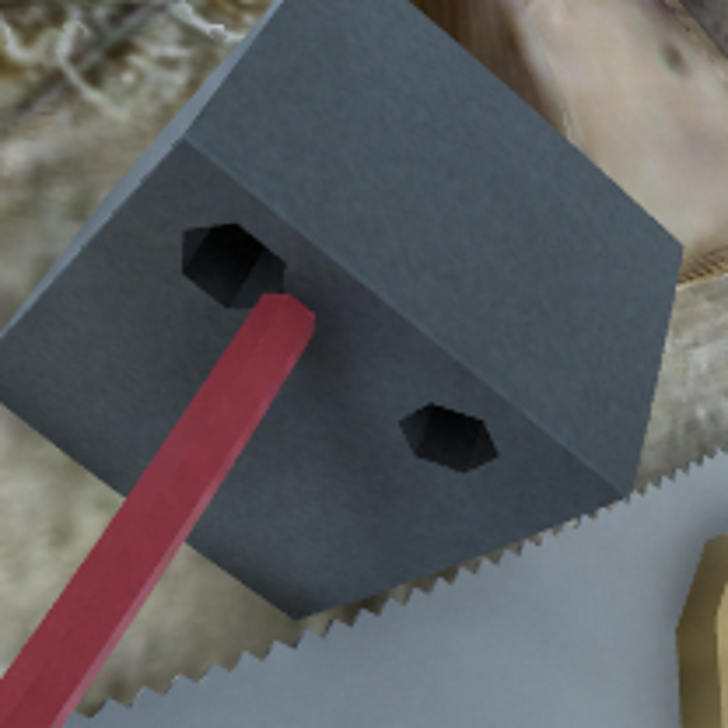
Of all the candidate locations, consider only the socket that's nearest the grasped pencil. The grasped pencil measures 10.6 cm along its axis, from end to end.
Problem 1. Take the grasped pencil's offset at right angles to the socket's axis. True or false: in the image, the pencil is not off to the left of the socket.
True
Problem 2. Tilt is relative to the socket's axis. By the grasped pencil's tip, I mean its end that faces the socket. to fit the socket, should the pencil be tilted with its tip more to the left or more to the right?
left
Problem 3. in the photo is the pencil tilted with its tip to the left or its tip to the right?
right
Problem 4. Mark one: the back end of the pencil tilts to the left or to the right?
left
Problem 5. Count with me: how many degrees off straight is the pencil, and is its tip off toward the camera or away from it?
6 degrees, toward the camera.
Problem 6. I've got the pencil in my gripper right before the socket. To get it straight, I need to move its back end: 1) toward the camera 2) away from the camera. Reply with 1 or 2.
1
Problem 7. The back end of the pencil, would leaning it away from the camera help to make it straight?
No
